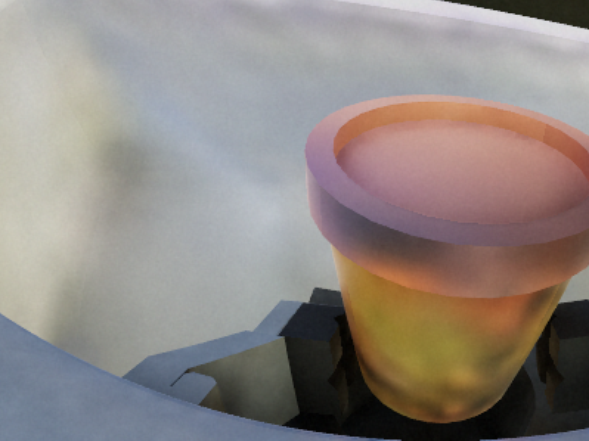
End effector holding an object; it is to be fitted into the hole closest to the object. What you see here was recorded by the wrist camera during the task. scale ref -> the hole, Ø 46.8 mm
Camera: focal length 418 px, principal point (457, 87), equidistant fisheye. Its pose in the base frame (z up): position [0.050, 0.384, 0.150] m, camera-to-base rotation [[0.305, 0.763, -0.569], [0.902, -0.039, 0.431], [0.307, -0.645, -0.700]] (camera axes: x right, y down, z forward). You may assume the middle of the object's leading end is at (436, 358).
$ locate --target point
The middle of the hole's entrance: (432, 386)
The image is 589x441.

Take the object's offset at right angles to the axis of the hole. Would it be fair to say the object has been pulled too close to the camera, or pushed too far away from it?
pushed
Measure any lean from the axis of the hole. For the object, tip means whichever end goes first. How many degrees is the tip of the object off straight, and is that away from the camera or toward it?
7°, away from the camera
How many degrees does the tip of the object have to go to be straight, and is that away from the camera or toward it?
7°, toward the camera
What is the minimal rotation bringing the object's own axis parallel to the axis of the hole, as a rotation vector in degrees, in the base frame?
[-4, -6, -2]
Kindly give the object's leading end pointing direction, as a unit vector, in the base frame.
[0.53, -0.01, -0.85]
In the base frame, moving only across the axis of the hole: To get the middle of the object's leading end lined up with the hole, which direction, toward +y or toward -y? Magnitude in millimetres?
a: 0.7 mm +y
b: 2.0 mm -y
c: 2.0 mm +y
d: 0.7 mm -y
b
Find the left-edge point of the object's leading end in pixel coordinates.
(361, 344)
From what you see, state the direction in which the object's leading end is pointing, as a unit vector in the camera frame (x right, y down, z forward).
[-0.11, 0.95, 0.29]
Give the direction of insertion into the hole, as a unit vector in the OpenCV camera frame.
[-0.14, 0.98, 0.16]
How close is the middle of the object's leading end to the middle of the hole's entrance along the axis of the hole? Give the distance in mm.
5.5 mm
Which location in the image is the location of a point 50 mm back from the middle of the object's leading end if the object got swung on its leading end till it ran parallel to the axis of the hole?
(469, 156)
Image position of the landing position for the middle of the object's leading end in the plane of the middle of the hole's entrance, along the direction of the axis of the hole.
(434, 373)
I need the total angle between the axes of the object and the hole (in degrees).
7 degrees
